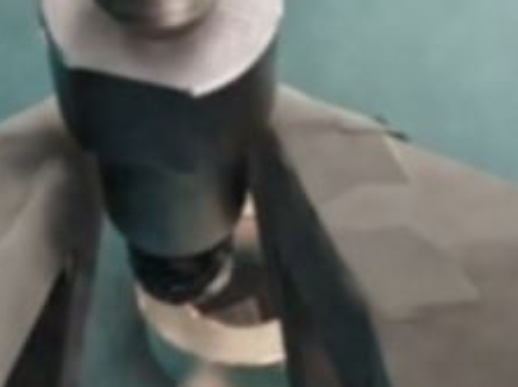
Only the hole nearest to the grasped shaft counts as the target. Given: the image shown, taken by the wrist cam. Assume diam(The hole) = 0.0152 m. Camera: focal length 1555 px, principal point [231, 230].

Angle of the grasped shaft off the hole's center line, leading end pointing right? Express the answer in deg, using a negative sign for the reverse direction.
-3
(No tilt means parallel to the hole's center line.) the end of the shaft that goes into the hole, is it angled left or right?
left
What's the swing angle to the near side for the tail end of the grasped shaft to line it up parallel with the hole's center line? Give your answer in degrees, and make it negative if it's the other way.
-11
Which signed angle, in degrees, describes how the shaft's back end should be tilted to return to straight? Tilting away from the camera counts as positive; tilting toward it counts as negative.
+11°
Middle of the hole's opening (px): [244, 270]
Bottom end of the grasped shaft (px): [182, 264]
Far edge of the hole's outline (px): [235, 217]
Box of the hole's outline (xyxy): [178, 216, 310, 326]
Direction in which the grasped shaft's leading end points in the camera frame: [0.00, 0.42, 0.91]
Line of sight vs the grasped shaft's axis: 24°
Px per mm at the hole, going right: 8.7
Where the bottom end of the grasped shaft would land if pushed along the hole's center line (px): [185, 280]
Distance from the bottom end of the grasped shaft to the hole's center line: 6.9 mm
